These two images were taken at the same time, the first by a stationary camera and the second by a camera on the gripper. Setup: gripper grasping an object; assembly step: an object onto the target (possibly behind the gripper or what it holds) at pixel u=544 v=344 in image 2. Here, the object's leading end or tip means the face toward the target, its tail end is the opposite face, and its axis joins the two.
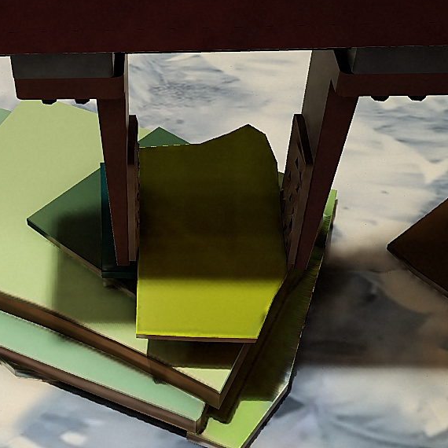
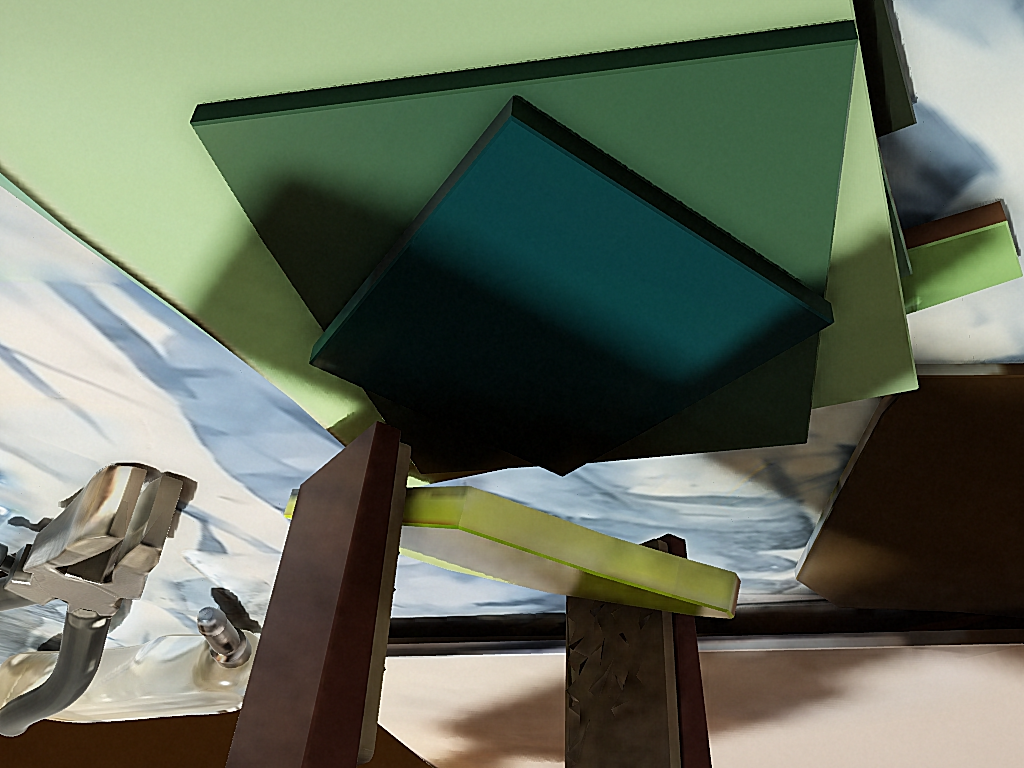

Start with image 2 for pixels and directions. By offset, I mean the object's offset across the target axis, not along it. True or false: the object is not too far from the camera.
False

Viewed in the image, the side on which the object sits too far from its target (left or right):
Left

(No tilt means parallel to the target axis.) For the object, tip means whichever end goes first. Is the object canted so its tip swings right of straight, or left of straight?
Right

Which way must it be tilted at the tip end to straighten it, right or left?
left

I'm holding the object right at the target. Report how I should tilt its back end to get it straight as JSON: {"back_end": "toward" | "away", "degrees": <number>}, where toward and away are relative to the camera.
{"back_end": "toward", "degrees": 18}
